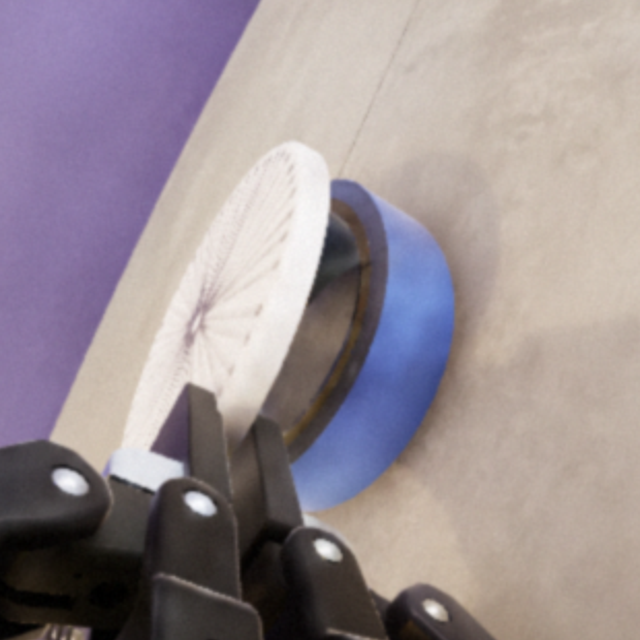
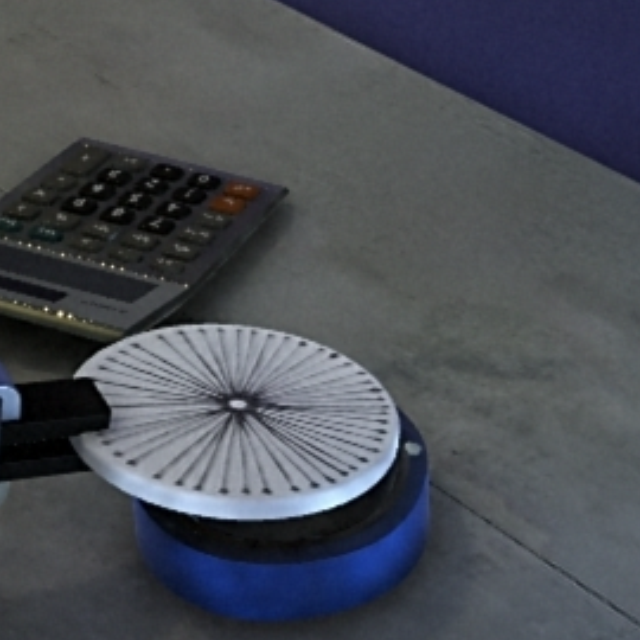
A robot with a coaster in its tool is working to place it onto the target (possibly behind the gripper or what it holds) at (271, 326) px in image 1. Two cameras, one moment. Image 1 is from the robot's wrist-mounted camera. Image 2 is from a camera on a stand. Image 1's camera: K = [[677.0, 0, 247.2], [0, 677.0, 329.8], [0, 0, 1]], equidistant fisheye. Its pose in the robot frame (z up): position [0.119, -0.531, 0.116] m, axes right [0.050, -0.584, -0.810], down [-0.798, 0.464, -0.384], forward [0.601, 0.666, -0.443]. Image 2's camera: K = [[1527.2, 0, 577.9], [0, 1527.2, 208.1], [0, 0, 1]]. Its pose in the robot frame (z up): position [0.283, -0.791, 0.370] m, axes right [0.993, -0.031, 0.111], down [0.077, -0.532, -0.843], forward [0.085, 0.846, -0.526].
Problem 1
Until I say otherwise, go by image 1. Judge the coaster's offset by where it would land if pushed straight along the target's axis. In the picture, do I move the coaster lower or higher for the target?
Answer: Move it higher in the picture.

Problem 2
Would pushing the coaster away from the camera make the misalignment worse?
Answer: No

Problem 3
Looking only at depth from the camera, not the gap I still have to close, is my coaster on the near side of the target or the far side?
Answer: It's on the near side.

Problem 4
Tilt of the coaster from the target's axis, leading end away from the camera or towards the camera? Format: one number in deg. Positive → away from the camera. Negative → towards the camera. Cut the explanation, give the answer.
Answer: -10.1
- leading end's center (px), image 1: (223, 335)
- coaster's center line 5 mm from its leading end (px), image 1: (205, 327)
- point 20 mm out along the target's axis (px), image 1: (212, 298)
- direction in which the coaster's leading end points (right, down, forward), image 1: [0.88, 0.40, 0.28]
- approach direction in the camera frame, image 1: [0.81, 0.38, 0.44]
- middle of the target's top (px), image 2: (283, 461)
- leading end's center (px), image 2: (235, 424)
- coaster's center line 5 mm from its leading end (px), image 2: (237, 411)
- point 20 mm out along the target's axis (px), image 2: (284, 414)
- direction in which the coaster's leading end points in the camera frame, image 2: [-0.21, 0.90, 0.39]
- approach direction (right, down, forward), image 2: [-0.11, 0.84, 0.53]
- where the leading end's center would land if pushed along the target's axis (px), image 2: (235, 468)
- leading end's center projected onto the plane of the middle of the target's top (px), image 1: (280, 361)
